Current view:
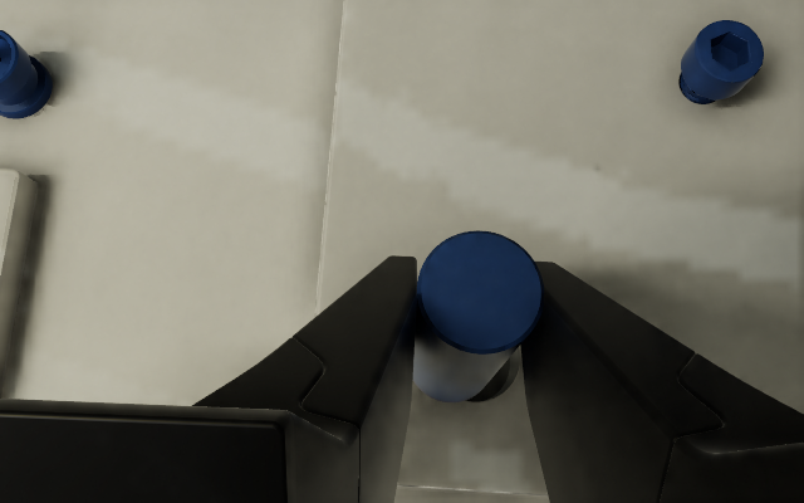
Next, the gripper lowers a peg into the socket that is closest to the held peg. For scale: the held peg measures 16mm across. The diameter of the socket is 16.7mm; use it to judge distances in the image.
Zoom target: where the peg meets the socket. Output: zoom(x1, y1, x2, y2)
zoom(290, 243, 550, 503)
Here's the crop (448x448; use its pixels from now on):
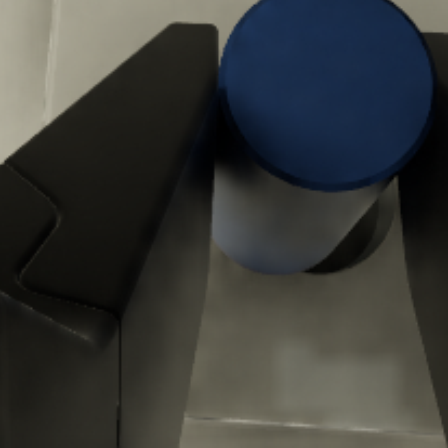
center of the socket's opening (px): [318, 194]
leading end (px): [275, 201]
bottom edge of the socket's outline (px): [320, 273]
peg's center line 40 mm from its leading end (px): [315, 111]
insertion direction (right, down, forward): [0.00, 0.23, 0.97]
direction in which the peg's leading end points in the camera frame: [-0.02, 0.31, 0.95]
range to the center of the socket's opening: 14.5 cm

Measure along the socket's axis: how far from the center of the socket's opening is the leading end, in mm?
Can't tell exactly from nearly end-on: roughly 0 to 4 mm. A side view would settle it.
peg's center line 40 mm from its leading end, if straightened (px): [306, 154]

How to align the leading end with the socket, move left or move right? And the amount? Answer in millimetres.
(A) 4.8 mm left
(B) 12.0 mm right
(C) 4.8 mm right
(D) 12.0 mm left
C

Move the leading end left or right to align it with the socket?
right

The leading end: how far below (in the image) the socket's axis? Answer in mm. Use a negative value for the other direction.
0.8

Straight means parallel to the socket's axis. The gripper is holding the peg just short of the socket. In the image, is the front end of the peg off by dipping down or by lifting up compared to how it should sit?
down

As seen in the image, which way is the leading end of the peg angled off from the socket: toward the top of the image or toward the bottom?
bottom

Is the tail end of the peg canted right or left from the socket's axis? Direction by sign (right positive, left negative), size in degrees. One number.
1
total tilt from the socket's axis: 5 degrees
